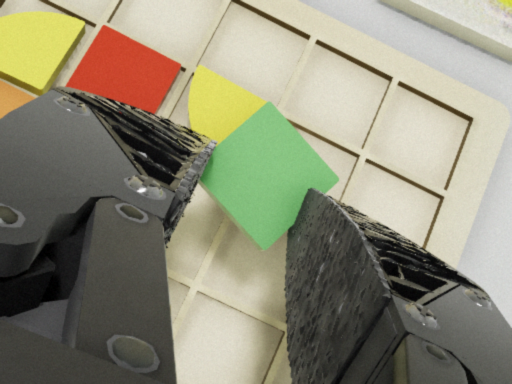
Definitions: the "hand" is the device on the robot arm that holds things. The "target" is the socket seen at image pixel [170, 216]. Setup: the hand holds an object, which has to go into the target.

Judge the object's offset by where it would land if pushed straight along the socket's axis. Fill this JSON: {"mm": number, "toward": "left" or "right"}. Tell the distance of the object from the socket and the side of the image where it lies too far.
{"mm": 21, "toward": "right"}
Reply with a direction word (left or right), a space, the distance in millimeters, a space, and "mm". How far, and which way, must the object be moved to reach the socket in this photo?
left 21 mm
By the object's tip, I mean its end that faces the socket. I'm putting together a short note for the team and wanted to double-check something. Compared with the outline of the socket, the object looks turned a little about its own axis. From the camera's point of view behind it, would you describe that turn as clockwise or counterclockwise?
Clockwise
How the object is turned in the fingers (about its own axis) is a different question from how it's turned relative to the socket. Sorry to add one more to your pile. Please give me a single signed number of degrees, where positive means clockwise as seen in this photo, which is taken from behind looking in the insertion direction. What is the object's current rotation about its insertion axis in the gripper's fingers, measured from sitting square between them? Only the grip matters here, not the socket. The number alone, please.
23
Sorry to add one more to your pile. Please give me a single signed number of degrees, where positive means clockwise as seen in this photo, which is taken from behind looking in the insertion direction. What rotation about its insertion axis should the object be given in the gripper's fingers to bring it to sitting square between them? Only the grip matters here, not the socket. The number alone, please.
-23
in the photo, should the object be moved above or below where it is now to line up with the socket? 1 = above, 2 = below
2
